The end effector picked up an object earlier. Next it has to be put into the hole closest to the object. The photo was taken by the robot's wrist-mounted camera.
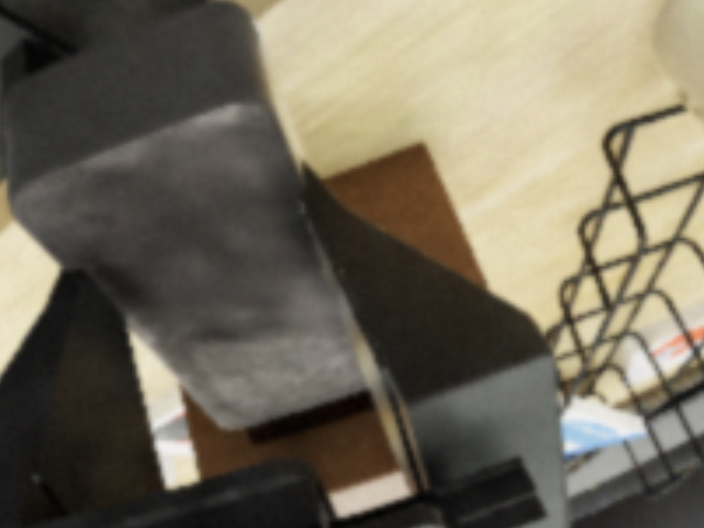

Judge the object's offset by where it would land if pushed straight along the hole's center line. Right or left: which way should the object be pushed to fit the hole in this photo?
It should be pushed to the right.
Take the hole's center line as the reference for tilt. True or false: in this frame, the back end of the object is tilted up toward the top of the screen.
True
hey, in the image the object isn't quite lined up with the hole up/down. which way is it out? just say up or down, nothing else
up
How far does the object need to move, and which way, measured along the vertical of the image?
2 mm toward the bottom
